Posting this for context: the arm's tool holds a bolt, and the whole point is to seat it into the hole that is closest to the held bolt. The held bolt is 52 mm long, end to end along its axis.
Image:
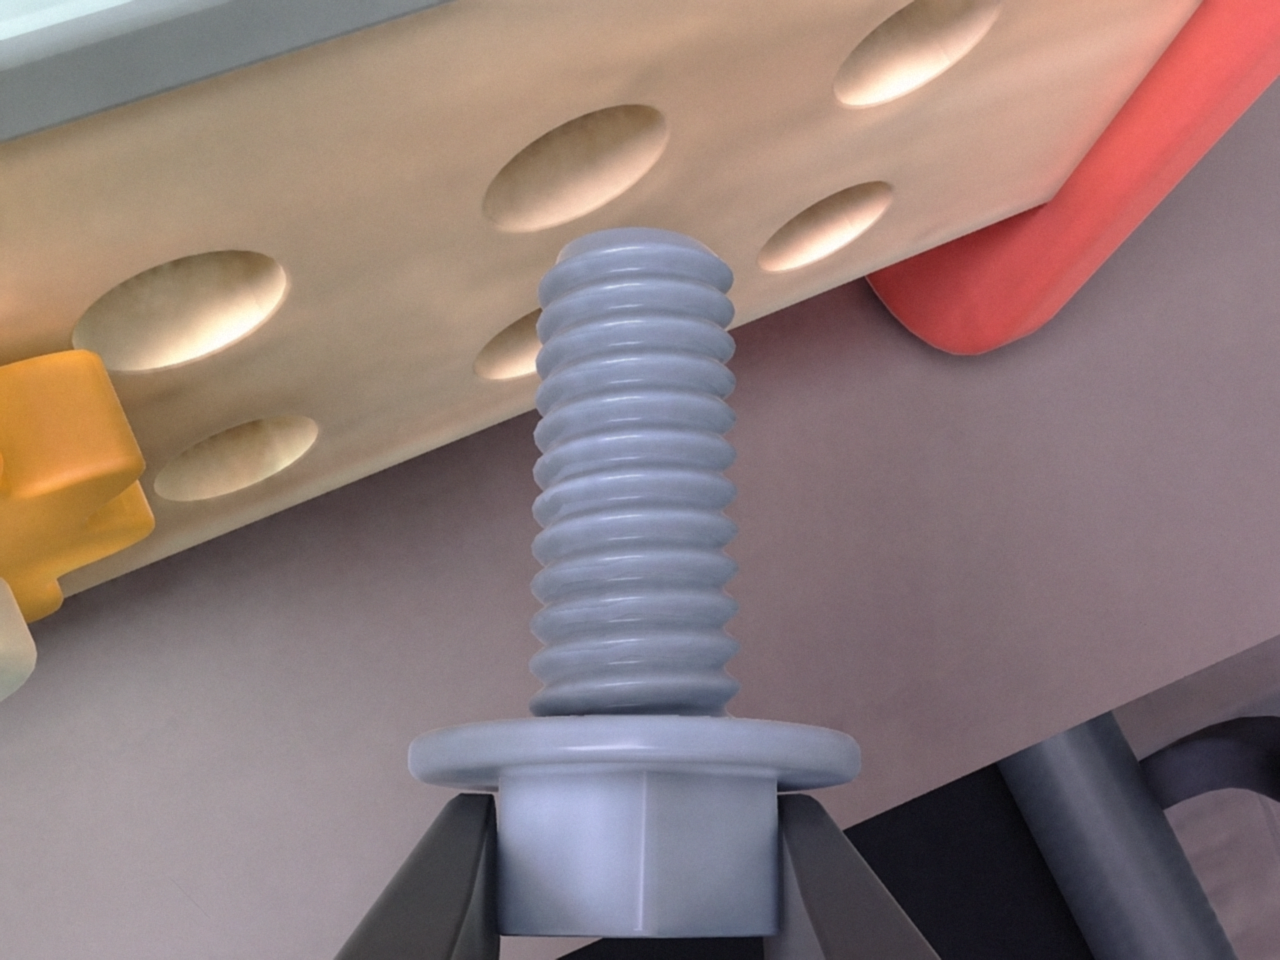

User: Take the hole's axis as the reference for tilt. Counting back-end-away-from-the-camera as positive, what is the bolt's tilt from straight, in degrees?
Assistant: -6 degrees
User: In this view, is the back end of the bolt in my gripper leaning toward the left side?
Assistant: Yes
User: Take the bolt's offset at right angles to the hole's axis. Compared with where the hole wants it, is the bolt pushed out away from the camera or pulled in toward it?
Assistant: Pulled in
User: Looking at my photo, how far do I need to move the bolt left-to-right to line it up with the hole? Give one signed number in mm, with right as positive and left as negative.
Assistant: -1.2 mm
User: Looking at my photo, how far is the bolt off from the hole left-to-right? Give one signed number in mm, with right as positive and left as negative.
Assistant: +1.2 mm
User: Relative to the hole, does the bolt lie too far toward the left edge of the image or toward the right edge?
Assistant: It lies too far toward the right edge.
